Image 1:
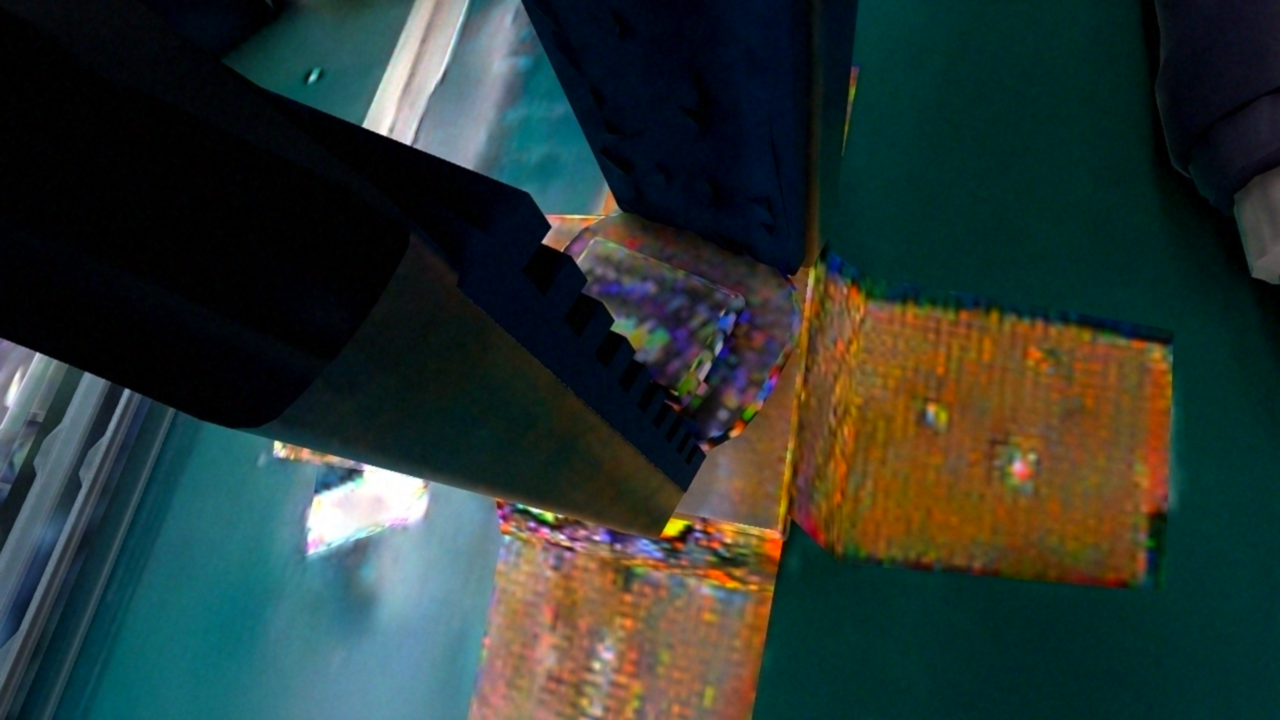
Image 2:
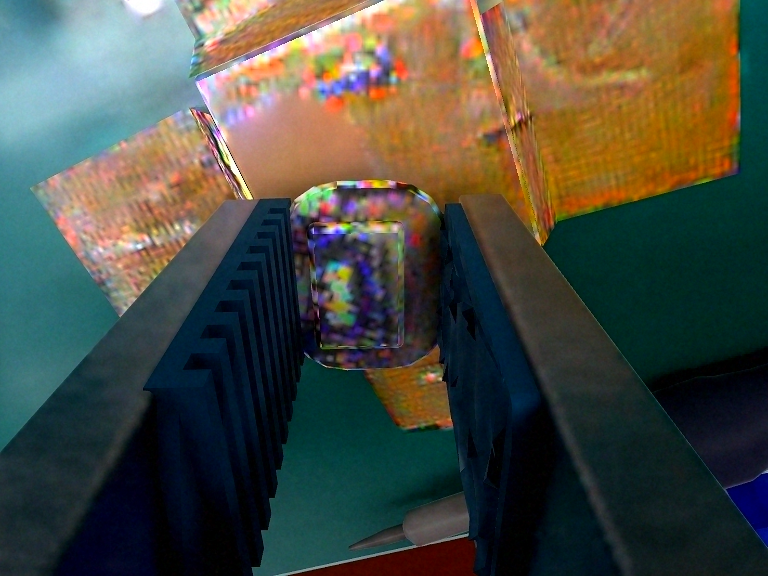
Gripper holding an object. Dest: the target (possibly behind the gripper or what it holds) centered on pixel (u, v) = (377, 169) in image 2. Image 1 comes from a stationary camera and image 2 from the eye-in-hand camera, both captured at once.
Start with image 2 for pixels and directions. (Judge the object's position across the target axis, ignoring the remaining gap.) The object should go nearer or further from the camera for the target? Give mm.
Nearer, 10 mm.

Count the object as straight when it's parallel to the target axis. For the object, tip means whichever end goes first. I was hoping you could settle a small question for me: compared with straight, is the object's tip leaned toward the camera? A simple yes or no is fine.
No

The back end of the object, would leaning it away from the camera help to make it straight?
Yes

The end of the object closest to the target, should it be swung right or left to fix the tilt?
It should be swung right.

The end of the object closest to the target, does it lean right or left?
It leans left.
